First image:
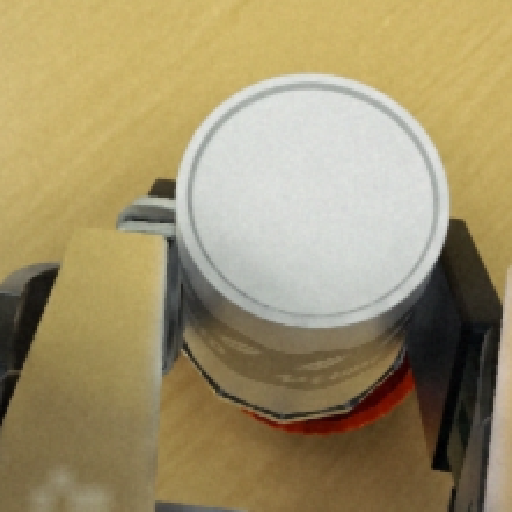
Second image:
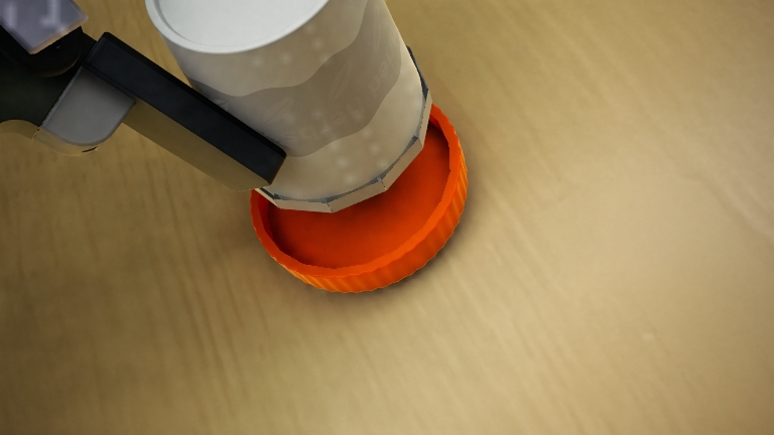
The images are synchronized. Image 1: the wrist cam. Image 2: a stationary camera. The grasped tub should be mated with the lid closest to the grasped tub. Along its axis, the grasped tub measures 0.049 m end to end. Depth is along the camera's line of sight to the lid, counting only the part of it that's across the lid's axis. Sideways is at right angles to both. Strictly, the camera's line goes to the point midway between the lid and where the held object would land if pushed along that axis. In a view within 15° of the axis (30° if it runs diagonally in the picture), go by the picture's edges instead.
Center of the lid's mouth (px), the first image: (317, 300)
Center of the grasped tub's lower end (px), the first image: (294, 294)
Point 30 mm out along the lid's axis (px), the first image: (325, 273)
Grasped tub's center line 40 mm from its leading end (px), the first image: (309, 216)
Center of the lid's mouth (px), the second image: (351, 175)
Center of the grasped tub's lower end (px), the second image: (329, 119)
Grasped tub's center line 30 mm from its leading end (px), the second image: (283, 34)
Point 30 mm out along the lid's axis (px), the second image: (298, 98)
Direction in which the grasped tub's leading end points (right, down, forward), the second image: [0.22, 0.43, 0.88]
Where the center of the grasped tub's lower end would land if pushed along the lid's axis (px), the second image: (354, 157)
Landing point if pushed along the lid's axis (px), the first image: (293, 307)
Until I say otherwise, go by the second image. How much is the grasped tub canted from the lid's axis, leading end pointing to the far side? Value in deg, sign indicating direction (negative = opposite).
6.3
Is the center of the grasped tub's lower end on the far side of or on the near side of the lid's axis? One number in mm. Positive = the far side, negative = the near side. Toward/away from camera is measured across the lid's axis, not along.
4.1
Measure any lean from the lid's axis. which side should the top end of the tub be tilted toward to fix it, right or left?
left
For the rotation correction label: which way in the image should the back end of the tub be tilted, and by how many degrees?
Left, 2.9°
